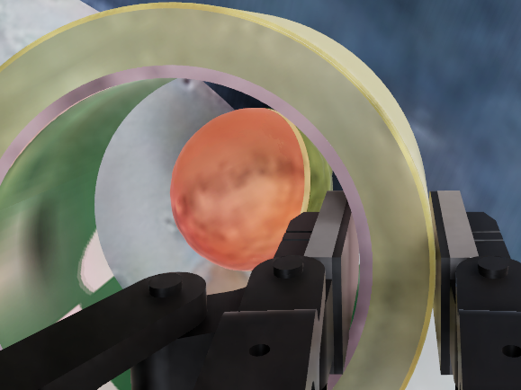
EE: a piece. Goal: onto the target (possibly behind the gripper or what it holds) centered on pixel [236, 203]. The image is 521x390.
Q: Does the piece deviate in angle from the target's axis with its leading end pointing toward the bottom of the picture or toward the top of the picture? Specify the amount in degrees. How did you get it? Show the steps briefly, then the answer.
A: Leading end at (232, 206)
30 mm back along its center line: (197, 240)
If it were straight, that would be at (204, 233)
The difference has a component of 7.1 px toward the bottom of the picture
At about 4.56 px/mm, that's 7.1 / 4.56 = 1.6 mm
Its tail end leans asin(1.6 / 30) = 3° that way, so its leading end points toward the top of the picture
So: up, 3°
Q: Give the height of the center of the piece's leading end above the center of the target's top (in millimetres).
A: 4.3 mm
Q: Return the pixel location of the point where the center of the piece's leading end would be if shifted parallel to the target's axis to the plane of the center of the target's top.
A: (236, 202)
